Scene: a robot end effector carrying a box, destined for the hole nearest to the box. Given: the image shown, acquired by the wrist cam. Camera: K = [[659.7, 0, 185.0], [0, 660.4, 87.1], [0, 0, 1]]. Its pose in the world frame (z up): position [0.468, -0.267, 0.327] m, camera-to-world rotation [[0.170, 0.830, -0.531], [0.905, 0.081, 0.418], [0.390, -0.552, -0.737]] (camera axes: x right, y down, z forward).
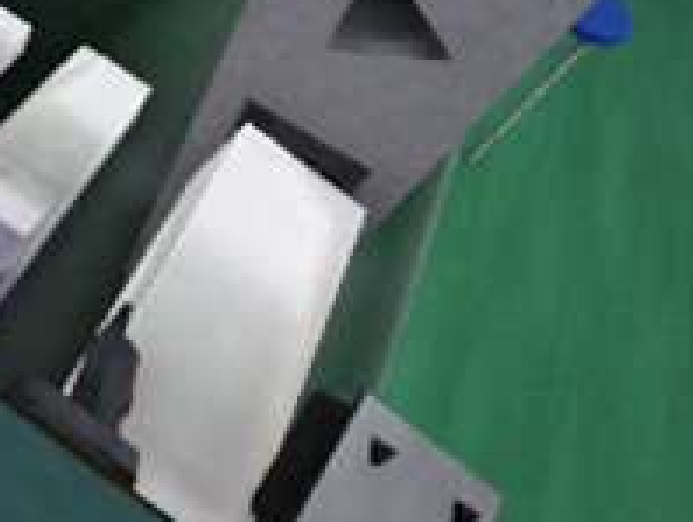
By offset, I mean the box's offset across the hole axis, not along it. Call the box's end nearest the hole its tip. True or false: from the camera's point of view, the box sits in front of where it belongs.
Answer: True

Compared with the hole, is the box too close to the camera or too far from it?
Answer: Too close

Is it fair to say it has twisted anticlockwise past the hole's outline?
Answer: No

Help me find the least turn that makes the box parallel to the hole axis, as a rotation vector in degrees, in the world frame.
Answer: [-2, -2, -2]

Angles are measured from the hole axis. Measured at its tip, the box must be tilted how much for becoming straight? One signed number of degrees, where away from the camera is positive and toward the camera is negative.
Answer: +4°

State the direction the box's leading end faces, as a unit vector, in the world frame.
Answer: [-0.79, 0.62, 0.06]

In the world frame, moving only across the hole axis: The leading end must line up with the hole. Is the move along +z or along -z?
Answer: -z

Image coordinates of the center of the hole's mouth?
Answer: [284, 169]

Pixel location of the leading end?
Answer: [274, 192]

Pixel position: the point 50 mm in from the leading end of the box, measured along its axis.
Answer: [215, 311]

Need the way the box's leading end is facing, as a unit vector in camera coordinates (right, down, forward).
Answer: [0.45, -0.63, 0.63]

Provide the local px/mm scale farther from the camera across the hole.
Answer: 1.8

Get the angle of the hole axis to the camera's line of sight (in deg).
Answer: 49°

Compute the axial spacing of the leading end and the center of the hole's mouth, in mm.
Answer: 14.7 mm

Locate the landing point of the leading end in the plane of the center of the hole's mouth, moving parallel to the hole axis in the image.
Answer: [288, 164]

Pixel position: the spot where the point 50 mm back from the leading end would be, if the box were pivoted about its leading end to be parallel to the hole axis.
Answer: [215, 306]
